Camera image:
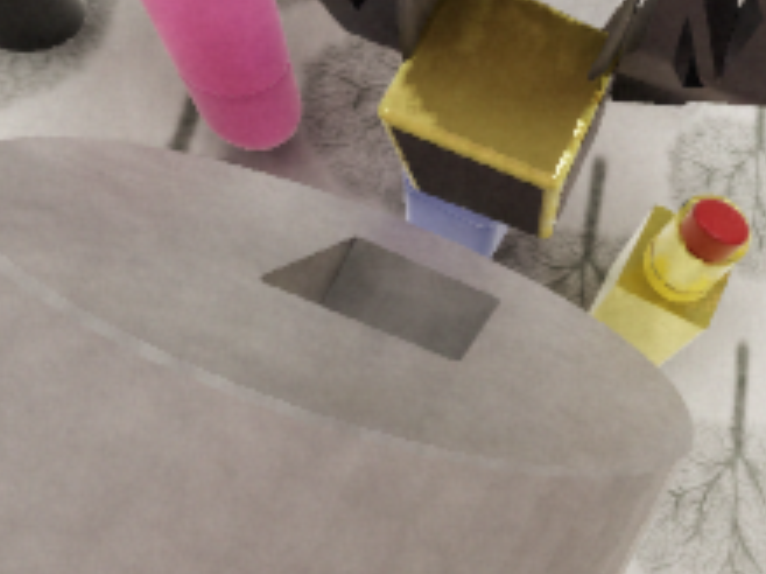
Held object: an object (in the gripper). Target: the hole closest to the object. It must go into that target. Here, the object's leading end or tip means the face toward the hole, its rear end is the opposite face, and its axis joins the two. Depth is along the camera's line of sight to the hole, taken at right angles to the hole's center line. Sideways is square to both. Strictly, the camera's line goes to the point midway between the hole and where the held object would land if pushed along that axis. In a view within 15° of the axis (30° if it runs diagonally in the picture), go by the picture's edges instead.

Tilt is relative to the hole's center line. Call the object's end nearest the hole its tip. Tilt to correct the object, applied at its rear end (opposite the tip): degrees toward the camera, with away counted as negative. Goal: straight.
19°
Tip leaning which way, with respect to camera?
Toward the camera.
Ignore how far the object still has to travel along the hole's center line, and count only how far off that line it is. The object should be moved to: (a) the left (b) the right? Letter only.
a
